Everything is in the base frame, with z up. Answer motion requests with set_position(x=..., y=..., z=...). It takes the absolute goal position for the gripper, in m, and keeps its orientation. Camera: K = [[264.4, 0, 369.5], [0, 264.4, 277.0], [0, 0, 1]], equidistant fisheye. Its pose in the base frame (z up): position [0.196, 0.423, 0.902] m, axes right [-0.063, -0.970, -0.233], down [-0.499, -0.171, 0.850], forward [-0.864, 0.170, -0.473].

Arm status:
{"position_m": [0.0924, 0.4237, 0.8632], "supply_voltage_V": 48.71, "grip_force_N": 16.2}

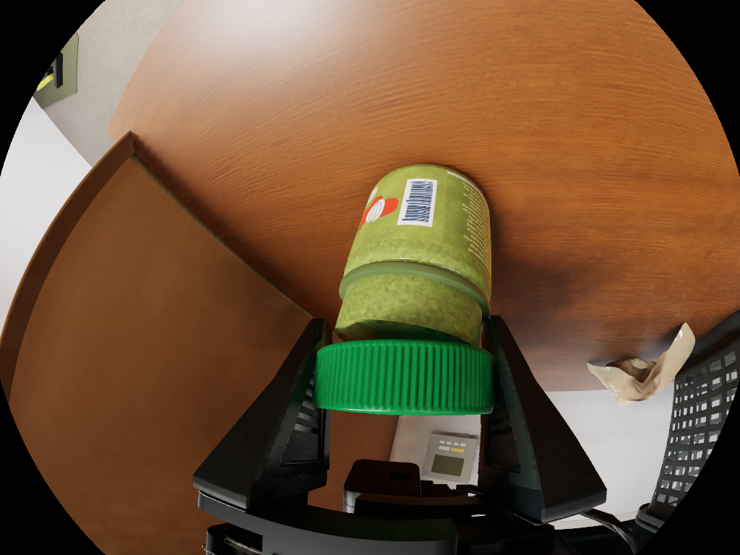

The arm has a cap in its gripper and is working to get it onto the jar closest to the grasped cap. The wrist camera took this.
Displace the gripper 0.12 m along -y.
set_position(x=0.0924, y=0.3037, z=0.8632)

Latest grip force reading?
16.2 N
